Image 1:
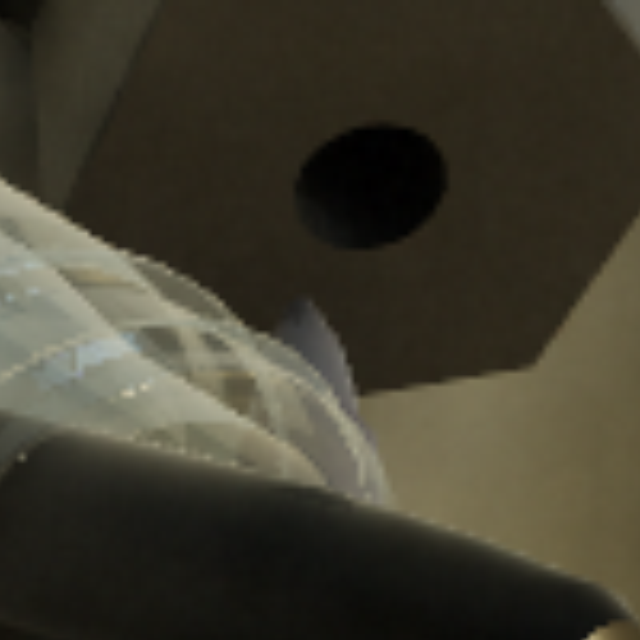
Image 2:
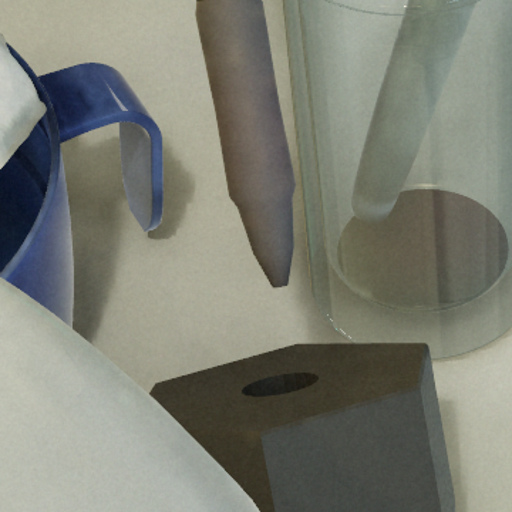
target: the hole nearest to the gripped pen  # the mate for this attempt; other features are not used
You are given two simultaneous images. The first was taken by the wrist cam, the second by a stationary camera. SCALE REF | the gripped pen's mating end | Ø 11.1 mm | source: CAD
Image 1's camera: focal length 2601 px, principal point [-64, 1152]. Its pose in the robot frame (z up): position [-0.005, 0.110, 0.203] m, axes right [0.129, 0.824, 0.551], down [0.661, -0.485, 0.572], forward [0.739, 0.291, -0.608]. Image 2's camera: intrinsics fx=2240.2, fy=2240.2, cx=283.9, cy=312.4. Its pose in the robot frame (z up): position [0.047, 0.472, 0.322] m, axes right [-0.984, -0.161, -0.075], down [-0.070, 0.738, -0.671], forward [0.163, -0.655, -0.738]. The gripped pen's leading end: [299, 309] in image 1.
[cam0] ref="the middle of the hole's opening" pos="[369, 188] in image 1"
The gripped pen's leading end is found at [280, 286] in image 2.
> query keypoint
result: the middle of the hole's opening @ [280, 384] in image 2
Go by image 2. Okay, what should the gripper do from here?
Swing the gripped pen's back end 4 deg nearer to the camera, pivoting on its leading end. Move the gripped pen 3.0 mm to the left and 6.8 mm nearer to the camera. Then guide it straight in.
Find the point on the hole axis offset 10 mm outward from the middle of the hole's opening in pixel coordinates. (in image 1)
[383, 271]
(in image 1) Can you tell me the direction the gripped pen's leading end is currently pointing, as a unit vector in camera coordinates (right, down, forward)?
[0.03, -0.88, 0.48]
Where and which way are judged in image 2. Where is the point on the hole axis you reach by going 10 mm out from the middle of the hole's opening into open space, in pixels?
[269, 325]
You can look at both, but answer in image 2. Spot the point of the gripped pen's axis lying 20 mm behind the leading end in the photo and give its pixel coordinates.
[258, 166]
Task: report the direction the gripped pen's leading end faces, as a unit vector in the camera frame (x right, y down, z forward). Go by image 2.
[0.18, 0.97, 0.15]
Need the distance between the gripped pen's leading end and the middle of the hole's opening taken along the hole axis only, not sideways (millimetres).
14.6 mm
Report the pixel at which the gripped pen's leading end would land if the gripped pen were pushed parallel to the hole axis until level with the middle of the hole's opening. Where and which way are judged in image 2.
[296, 371]
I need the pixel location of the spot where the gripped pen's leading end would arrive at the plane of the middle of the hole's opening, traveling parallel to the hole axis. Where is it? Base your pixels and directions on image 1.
[281, 186]
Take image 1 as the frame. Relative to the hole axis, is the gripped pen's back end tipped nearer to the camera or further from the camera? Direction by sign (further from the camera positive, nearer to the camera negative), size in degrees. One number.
0
